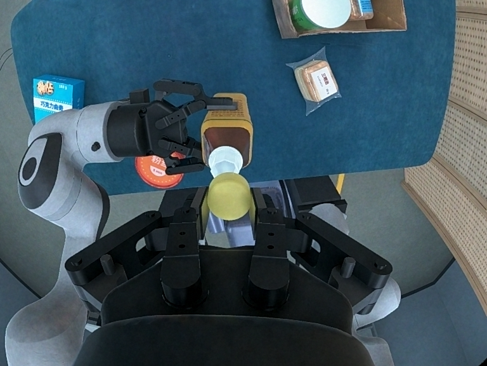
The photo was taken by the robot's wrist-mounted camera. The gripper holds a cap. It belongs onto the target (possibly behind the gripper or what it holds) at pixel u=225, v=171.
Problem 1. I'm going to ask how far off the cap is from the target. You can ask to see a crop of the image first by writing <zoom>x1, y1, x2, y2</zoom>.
<zoom>180, 120, 280, 220</zoom>
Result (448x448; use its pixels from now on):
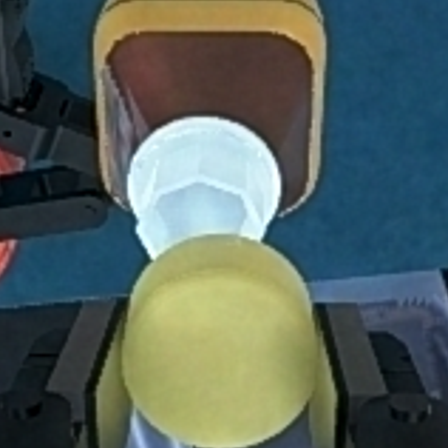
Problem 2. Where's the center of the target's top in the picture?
(200, 230)
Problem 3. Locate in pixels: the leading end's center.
(220, 321)
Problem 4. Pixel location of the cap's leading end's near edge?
(225, 232)
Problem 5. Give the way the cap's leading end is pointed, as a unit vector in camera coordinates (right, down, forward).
[-0.06, -0.36, 0.93]
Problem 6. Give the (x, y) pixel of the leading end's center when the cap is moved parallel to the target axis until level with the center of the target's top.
(224, 210)
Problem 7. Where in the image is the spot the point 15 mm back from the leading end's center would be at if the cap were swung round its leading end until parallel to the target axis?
(218, 380)
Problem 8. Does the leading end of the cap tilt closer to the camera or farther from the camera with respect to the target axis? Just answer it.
farther
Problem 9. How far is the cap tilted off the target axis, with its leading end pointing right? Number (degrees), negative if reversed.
0
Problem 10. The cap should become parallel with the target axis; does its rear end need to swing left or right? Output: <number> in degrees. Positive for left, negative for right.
0
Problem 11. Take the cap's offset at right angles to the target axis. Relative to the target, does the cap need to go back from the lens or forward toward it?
Back from the lens, 5 mm.
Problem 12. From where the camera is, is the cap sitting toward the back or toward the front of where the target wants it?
front
